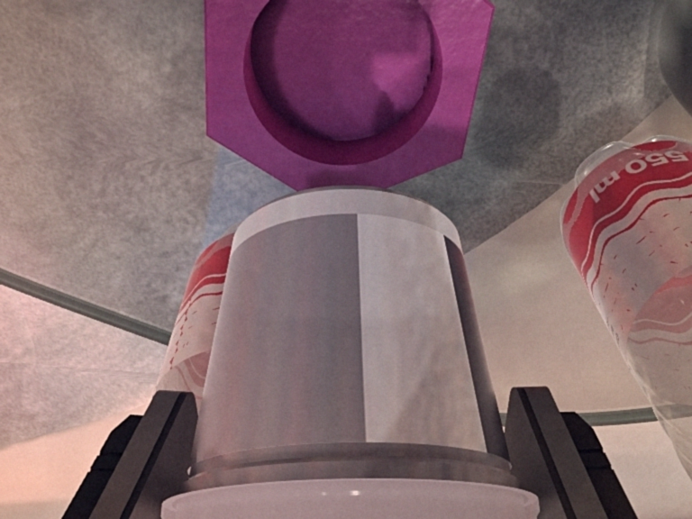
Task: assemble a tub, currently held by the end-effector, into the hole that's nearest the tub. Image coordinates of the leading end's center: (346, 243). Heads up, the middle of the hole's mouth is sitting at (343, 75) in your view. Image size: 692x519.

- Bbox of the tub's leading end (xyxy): [236, 183, 455, 288]
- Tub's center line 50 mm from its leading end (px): (349, 465)
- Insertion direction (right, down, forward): [-0.01, -0.56, 0.83]
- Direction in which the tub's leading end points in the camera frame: [-0.01, -0.89, 0.45]
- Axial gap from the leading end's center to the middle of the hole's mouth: 71.1 mm
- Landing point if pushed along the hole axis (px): (343, 124)
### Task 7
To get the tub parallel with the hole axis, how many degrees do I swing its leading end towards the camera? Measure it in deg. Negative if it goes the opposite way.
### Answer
-29
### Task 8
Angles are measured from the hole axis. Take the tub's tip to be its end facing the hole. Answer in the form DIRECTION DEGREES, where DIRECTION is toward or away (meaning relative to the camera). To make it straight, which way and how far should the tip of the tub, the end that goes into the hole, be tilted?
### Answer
away 29
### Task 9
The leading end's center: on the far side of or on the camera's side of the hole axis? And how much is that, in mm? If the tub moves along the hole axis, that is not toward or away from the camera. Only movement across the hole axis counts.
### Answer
Far side, 16.2 mm
